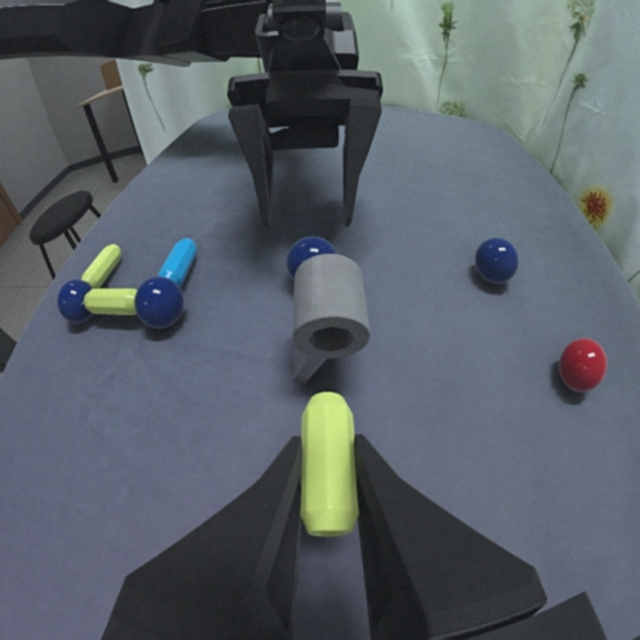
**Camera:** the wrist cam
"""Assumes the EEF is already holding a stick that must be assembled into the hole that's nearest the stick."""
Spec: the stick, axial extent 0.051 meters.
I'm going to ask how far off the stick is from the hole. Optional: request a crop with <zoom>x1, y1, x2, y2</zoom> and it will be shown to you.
<zoom>160, 280, 510, 630</zoom>
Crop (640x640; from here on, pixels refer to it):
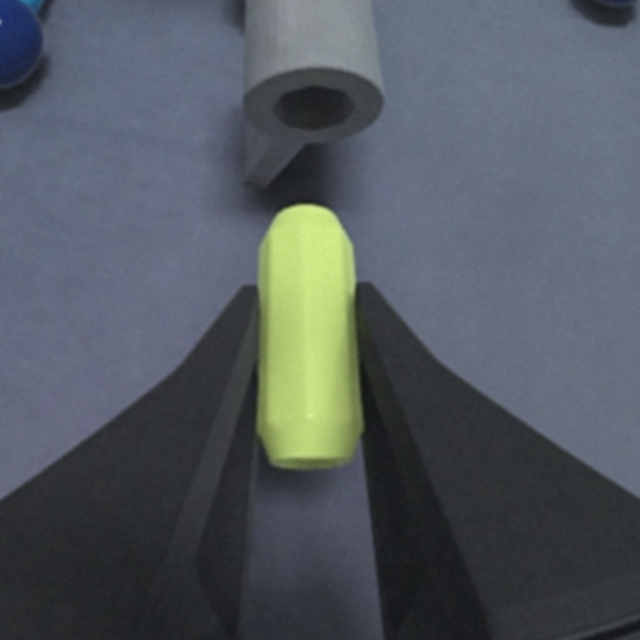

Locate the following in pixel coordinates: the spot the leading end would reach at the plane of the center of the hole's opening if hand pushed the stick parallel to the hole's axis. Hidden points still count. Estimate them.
[301, 109]

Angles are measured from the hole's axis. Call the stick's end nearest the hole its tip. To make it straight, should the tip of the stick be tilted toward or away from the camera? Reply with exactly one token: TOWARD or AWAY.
TOWARD

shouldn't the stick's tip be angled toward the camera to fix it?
yes

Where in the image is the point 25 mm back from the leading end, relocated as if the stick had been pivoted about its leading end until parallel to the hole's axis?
[309, 336]

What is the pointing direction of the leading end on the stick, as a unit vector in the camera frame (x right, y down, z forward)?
[-0.01, -0.67, 0.74]

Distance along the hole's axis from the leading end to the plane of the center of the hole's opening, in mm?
28.7 mm

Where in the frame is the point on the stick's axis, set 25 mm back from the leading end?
[307, 329]

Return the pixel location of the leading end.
[305, 222]

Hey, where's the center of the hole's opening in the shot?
[313, 109]

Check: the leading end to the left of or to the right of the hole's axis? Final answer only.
left
